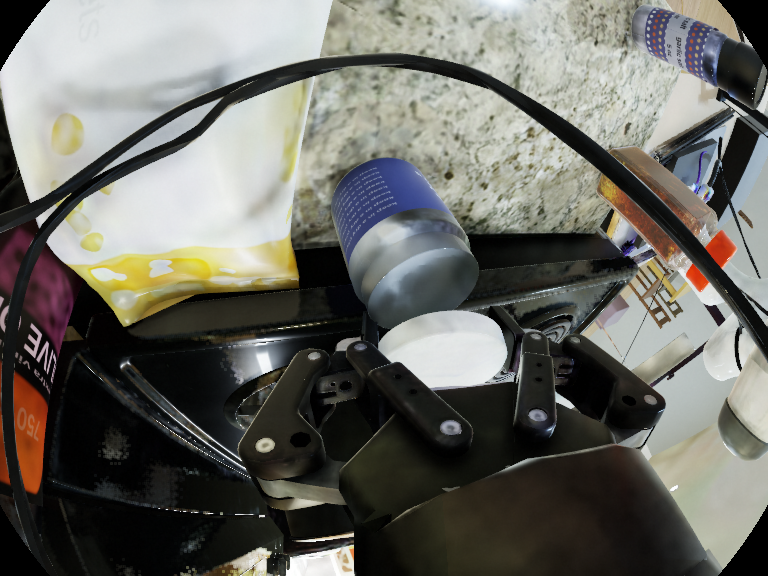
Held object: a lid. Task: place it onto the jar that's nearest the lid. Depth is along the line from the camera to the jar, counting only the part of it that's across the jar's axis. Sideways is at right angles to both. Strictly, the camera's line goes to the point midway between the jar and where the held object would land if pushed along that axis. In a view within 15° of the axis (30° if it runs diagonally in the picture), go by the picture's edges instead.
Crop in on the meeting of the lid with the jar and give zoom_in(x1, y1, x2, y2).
zoom_in(300, 170, 570, 440)
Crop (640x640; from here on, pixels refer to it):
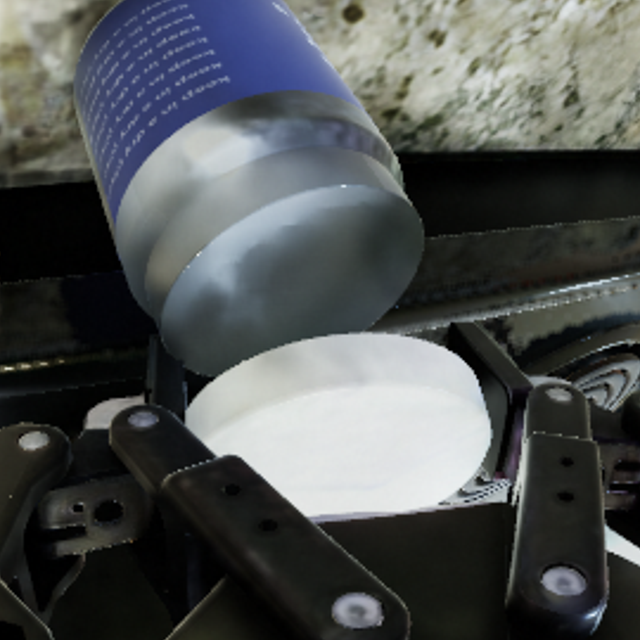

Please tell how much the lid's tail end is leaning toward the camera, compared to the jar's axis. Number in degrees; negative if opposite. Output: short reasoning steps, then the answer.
Leading end at (332,432)
10 mm back along its center line: (339,472)
If it were straight, that would be at (350,472)
The difference has a component of 2.7 px toward the camera
At about 1.51 px/mm, that's 2.7 / 1.51 = 1.8 mm
Its tail end leans asin(1.8 / 10) = 10° that way, so its leading end points away from the camera
=> 10

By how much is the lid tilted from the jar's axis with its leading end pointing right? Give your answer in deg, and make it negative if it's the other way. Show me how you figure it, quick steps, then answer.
Leading end at (332,432)
10 mm back along its center line: (339,472)
If it were straight, that would be at (350,472)
The difference has a component of 9.9 px left
At about 4.83 px/mm, that's 9.9 / 4.83 = 2.0 mm
Its tail end leans asin(2.0 / 10) = 12° that way, so its leading end points right
=> 12

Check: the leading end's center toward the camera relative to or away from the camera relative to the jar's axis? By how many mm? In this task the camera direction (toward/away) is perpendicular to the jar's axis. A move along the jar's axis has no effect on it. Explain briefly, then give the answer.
Leading end at (332,432), jar at (299,296)
Gap along the axis ≈ 20.6 mm
Pushed straight on, it lands at (297,355)
Its miss has a component of 52.5 px away from the camera
Scale that way ≈ 2.35 px/mm
Offset = 52.5 / 2.35 = 22.3 mm
=> away, 22.3 mm
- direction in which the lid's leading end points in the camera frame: [-0.04, -0.71, 0.70]
